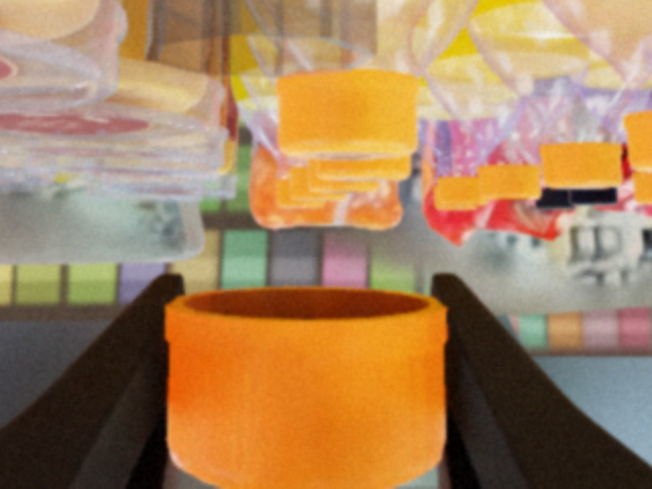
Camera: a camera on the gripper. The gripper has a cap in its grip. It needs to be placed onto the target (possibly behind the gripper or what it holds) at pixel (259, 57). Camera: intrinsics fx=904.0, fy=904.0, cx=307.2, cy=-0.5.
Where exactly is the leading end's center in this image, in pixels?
(306, 302)

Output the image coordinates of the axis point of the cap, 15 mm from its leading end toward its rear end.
(306, 445)

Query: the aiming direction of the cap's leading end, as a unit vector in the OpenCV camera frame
[0.00, -0.98, 0.20]

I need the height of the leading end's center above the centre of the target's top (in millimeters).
26.4 mm

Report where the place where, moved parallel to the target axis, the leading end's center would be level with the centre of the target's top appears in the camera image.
(307, 71)

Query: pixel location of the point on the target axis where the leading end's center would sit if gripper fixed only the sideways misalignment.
(254, 307)

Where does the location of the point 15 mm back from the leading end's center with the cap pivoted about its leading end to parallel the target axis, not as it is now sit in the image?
(305, 447)

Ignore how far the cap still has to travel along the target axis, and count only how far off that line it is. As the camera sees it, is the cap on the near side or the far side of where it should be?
the far side

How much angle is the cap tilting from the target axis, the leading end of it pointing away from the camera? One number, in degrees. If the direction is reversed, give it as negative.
-3

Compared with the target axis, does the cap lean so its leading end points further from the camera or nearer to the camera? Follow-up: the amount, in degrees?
nearer, 3°

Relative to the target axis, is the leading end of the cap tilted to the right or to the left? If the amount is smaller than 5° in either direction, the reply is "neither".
neither
